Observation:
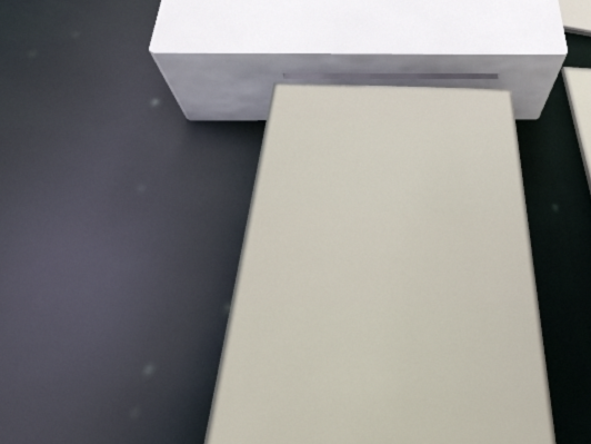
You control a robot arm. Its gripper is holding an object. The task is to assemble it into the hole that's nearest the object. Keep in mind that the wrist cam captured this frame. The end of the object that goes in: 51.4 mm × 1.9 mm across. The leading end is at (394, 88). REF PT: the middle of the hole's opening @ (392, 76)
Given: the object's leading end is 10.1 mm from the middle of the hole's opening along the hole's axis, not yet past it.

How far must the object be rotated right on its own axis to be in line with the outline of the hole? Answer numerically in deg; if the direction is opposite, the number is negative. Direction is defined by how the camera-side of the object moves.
-0.8

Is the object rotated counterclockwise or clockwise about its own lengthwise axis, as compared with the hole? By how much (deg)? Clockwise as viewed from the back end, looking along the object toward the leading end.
Clockwise, 0.8°

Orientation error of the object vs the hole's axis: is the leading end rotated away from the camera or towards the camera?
Away

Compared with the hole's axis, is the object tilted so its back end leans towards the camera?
Yes

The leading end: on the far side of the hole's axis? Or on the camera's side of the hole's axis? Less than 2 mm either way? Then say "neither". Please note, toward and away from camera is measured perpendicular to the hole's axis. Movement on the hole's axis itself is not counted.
Camera's side

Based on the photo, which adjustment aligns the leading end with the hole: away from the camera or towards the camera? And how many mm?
Away, 11.6 mm

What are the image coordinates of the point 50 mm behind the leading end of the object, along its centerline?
(386, 330)

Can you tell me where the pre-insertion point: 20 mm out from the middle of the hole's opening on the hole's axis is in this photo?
(392, 153)

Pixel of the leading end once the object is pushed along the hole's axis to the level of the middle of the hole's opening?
(393, 49)

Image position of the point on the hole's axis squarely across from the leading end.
(392, 113)
